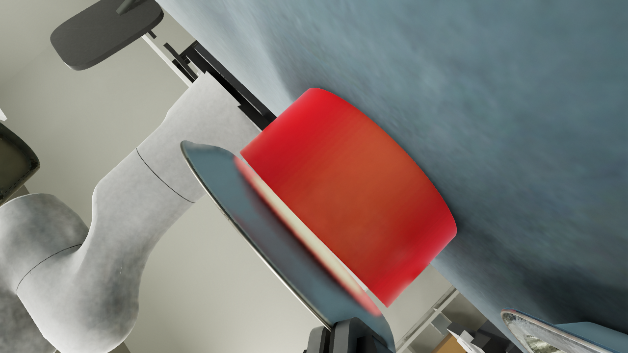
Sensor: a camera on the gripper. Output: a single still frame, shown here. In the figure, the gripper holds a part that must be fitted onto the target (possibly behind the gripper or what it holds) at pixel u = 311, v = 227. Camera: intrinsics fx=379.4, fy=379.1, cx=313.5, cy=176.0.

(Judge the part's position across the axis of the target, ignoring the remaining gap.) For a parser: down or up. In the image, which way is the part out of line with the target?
down

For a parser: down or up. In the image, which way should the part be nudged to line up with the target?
up

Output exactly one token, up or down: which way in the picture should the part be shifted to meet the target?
up
